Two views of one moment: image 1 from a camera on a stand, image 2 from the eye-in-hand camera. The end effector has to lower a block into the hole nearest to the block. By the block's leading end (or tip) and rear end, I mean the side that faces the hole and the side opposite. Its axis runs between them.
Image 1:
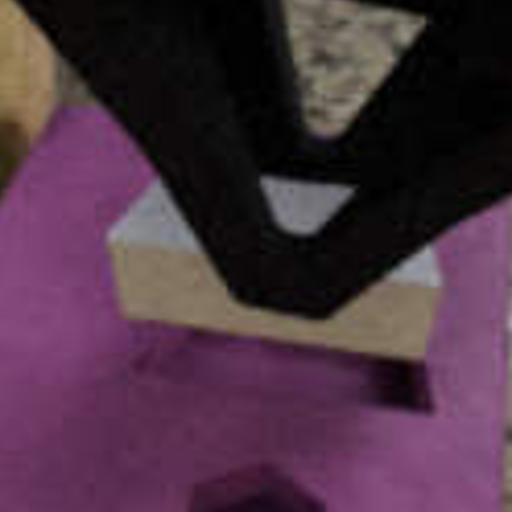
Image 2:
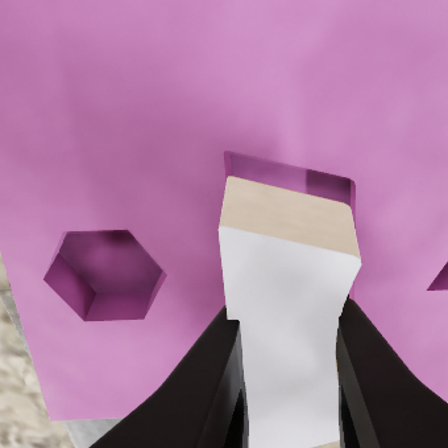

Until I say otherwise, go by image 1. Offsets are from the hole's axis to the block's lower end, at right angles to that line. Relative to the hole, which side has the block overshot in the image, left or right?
Left
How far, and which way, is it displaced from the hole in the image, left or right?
2.1 mm left
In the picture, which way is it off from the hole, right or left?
left
